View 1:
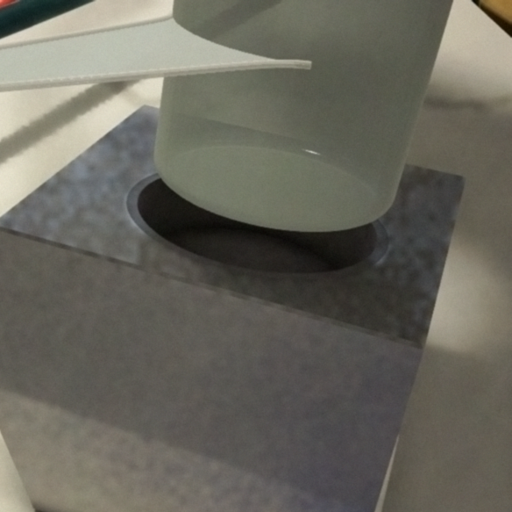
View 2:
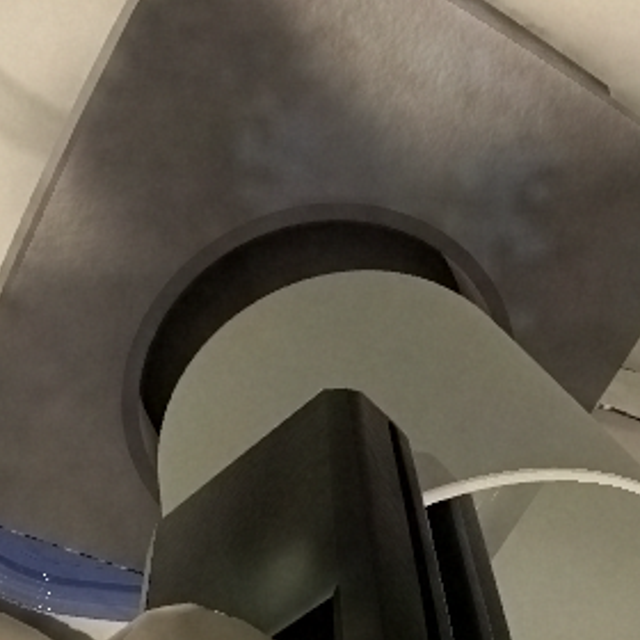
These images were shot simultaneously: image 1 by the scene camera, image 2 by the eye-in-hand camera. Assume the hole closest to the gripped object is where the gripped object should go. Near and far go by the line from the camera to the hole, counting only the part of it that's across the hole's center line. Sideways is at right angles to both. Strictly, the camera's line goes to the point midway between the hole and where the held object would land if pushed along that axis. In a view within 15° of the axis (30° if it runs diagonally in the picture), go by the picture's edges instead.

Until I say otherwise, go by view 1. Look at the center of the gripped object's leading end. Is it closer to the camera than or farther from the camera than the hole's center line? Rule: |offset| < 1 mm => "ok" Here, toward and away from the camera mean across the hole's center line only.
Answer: closer

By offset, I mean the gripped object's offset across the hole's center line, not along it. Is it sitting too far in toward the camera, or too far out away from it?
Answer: Too far in toward the camera
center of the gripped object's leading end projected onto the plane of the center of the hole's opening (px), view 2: (332, 414)
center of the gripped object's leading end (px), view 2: (346, 443)
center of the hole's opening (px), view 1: (255, 216)

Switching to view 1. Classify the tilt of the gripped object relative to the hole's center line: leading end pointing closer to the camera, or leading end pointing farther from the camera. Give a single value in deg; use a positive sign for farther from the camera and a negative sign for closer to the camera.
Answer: -0.4
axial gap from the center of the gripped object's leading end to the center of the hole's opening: 8 mm
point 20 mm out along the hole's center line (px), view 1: (275, 118)
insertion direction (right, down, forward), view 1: [-0.09, 0.87, 0.48]
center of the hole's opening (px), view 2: (326, 400)
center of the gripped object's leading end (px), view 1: (269, 184)
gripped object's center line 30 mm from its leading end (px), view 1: (302, 28)
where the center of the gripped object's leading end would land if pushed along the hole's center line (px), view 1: (262, 220)
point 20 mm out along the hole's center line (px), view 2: (365, 482)

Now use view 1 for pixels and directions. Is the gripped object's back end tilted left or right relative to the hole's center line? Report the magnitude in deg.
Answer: right, 0.5 degrees

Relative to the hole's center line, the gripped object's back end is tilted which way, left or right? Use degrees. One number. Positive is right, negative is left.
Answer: 0.5
